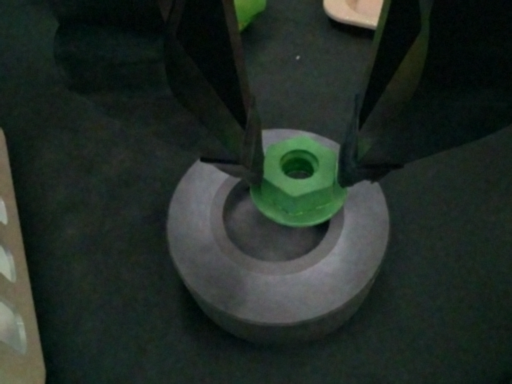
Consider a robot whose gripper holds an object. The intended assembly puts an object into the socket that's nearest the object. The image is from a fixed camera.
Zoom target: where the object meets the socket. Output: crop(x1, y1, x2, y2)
crop(160, 60, 440, 340)
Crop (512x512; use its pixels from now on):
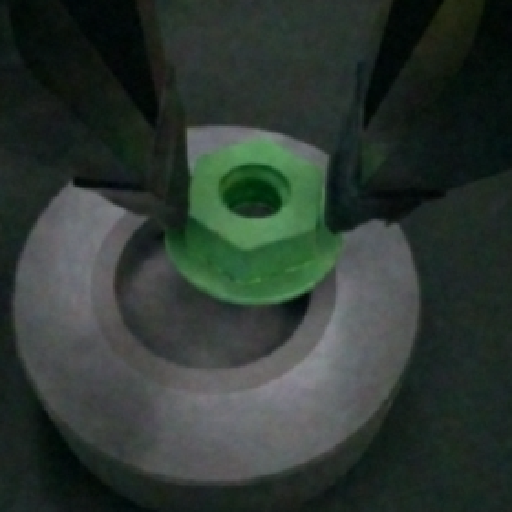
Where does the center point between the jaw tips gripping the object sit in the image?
(258, 218)
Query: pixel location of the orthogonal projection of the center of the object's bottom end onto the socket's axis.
(211, 271)
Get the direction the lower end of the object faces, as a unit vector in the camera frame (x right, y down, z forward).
[0.06, 0.60, 0.80]
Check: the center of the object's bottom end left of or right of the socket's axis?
right
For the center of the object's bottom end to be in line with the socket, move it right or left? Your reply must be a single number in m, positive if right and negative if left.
-0.0079
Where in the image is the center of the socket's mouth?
(212, 277)
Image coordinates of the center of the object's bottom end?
(252, 231)
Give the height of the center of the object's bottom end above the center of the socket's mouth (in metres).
0.0020
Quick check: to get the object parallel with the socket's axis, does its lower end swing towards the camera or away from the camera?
away
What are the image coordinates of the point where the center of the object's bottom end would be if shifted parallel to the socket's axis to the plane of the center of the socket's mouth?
(252, 237)
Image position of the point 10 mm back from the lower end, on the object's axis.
(254, 198)
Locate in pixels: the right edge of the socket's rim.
(312, 276)
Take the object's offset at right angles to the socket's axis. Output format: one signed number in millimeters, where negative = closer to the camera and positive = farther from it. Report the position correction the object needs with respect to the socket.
-9.1
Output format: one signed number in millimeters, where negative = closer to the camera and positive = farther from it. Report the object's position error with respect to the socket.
9.1
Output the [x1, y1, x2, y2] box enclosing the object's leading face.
[164, 166, 341, 306]
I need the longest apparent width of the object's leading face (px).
177
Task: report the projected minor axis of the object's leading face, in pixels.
139
